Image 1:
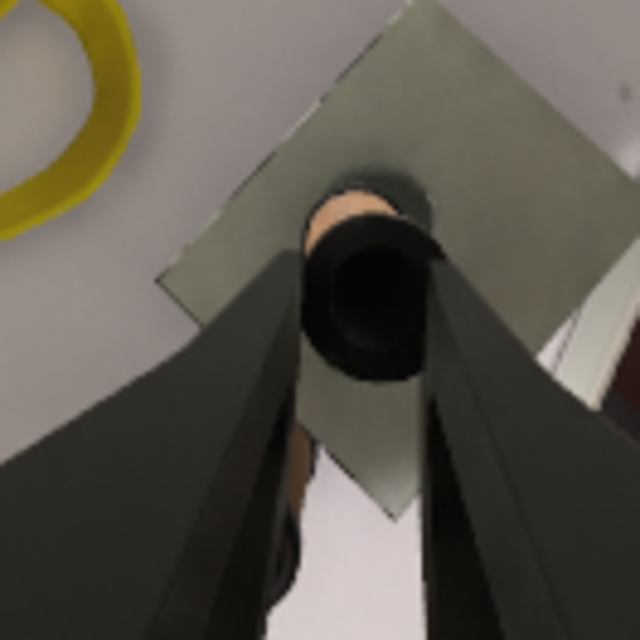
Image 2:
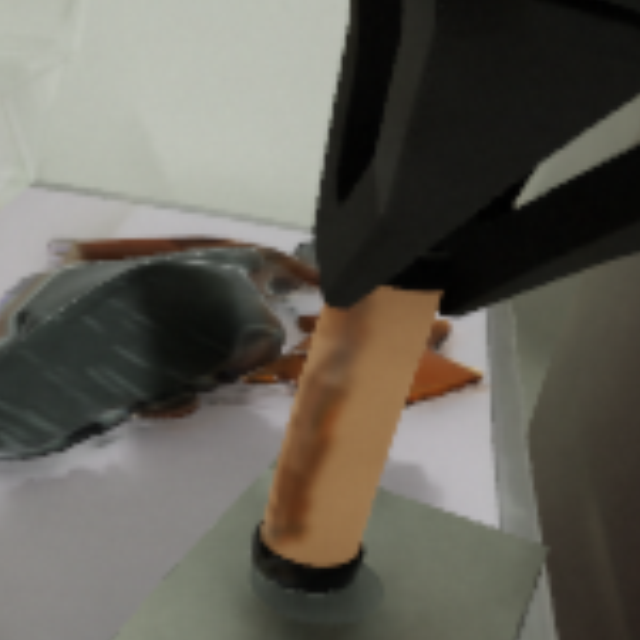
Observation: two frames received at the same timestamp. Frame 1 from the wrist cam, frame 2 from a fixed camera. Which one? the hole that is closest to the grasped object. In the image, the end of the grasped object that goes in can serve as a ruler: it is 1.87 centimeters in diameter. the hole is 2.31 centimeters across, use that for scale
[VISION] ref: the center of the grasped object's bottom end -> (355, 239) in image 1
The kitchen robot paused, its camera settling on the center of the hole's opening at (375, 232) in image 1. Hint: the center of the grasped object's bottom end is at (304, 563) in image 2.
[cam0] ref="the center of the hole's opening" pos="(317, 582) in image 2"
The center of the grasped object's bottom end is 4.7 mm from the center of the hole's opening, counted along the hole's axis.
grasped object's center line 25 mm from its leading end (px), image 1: (358, 256)
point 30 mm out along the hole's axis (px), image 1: (377, 254)
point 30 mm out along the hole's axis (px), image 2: (352, 422)
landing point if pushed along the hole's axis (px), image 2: (299, 587)
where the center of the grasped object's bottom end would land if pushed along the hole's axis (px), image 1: (355, 236)
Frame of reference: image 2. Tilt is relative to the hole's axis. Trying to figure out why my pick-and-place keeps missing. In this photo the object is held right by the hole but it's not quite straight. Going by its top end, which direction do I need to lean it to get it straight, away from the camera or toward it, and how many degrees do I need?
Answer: Toward the camera, 2°
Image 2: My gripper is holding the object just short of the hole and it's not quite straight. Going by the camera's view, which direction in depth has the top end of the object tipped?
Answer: Away from the camera
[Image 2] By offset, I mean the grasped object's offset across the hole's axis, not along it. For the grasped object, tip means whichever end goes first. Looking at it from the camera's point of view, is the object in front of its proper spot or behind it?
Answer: front
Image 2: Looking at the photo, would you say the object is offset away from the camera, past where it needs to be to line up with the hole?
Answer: No
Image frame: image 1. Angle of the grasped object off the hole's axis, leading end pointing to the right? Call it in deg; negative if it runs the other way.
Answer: -2
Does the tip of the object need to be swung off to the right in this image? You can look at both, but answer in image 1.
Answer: Yes.
